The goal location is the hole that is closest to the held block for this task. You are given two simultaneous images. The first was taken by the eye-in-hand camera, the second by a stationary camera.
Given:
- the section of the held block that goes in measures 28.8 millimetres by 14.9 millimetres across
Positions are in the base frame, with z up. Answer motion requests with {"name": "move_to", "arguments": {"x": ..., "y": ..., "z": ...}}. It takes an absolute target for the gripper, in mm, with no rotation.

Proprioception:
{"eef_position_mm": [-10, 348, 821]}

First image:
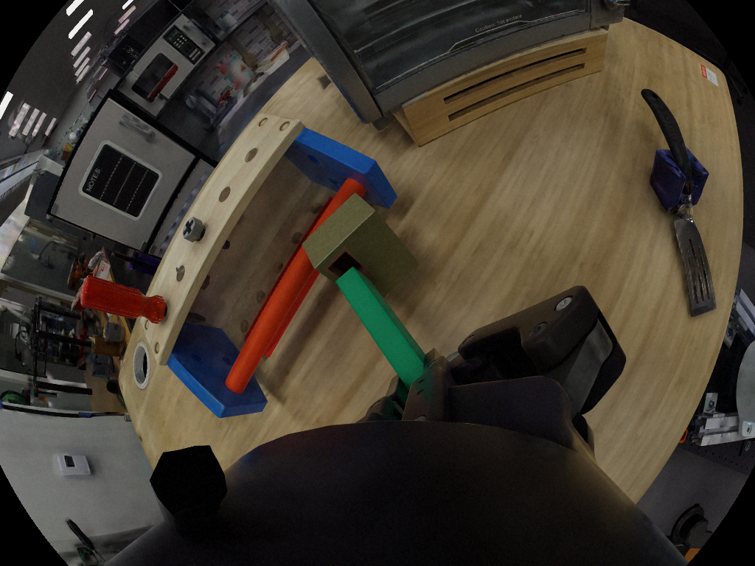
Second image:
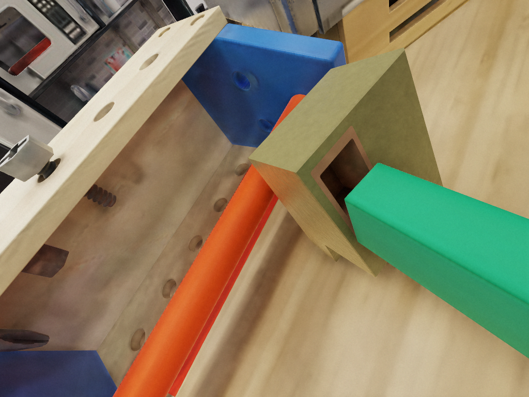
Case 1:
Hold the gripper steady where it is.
{"name": "move_to", "arguments": {"x": -10, "y": 348, "z": 821}}
